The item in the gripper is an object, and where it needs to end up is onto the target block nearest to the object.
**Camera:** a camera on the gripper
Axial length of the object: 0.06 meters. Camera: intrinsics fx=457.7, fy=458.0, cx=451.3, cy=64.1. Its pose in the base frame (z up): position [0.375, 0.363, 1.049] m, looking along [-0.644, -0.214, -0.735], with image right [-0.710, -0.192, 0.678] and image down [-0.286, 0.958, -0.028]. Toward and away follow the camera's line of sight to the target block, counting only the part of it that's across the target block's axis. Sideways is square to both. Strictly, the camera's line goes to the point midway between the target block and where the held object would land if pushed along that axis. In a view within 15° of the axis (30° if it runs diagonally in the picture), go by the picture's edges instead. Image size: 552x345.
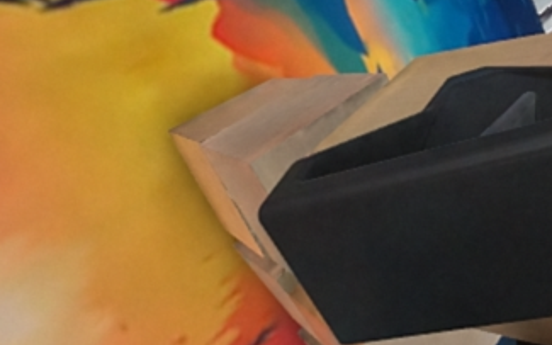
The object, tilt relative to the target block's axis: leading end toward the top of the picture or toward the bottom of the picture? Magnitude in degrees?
Down, 10 degrees
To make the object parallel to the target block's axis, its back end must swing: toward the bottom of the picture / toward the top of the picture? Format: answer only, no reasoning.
Down
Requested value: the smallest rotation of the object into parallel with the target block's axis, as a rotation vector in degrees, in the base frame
[-9, 11, 0]
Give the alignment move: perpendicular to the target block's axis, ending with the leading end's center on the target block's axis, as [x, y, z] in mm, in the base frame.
[0.6, 7.1, 0.0]
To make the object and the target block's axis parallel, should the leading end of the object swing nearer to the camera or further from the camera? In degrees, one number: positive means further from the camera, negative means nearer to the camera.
10
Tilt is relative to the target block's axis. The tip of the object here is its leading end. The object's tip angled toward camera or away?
toward
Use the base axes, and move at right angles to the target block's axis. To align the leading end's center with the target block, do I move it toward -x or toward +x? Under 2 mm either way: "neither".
neither
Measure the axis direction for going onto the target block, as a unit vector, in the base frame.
[0.00, 0.00, -1.00]
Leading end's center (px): (406, 173)
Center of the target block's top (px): (363, 184)
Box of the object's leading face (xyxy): [305, 56, 472, 311]
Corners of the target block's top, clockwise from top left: (247, 164), (386, 71), (446, 198), (337, 309)
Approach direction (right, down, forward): [-0.68, 0.03, 0.73]
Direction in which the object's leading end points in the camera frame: [-0.82, 0.13, 0.56]
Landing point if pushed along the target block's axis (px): (369, 164)
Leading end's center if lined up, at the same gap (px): (400, 195)
